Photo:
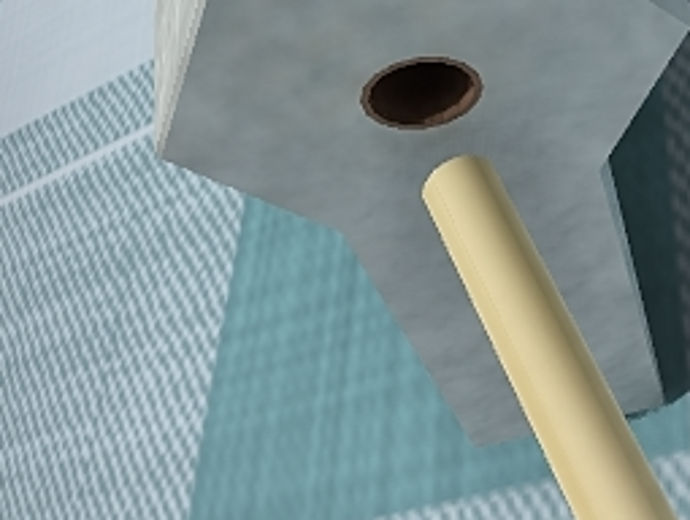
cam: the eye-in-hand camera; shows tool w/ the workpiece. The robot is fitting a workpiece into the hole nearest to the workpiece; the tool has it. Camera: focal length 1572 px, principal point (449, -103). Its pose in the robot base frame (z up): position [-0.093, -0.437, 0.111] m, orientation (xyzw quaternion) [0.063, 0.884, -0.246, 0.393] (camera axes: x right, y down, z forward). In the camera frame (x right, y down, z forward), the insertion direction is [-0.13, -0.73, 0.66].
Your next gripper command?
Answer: Tilt the workpiece's rear end 15° to the left and 2° away from the viewer, pivoting on its leading end. Move the workpiece 1.3 mm to the left and 5.4 mm toward the viewer. Then slide it straight in.
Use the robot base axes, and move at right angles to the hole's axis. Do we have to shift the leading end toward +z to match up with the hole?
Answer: Yes
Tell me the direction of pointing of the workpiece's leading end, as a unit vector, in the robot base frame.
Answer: [0.50, -0.85, 0.14]
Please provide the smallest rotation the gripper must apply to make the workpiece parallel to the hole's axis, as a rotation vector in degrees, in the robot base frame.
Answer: [8, 3, -13]
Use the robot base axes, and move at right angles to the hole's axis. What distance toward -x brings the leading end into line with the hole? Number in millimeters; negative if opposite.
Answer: 2.5
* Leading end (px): (455, 176)
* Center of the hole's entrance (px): (421, 94)
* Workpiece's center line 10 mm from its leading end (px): (518, 302)
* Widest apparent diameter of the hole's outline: 108 px
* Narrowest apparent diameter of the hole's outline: 62 px
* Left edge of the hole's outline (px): (368, 102)
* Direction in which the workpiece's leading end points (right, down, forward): [-0.38, -0.64, 0.67]
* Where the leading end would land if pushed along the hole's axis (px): (449, 137)
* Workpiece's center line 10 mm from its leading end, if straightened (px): (477, 317)
